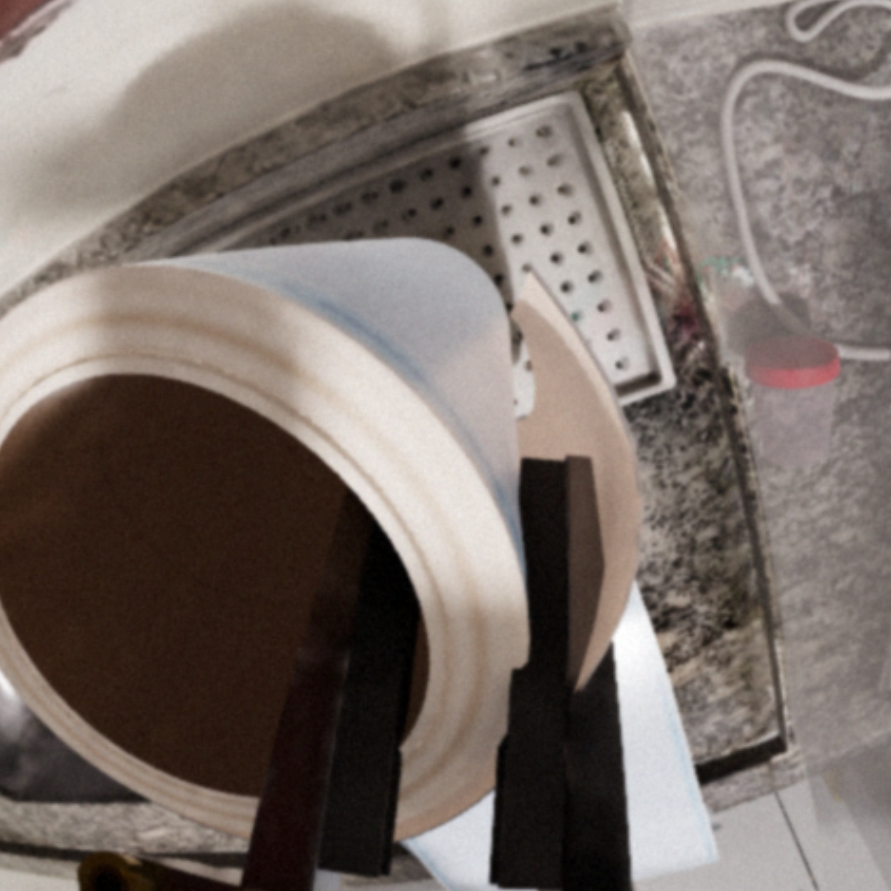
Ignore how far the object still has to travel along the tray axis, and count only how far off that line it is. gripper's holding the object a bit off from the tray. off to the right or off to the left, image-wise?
to the right

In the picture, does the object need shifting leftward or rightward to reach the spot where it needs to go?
It needs shifting leftward.

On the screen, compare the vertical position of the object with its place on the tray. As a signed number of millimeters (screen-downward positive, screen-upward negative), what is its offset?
-7.4 mm

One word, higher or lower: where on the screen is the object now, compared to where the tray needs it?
higher

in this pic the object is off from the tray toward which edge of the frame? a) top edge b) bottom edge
a
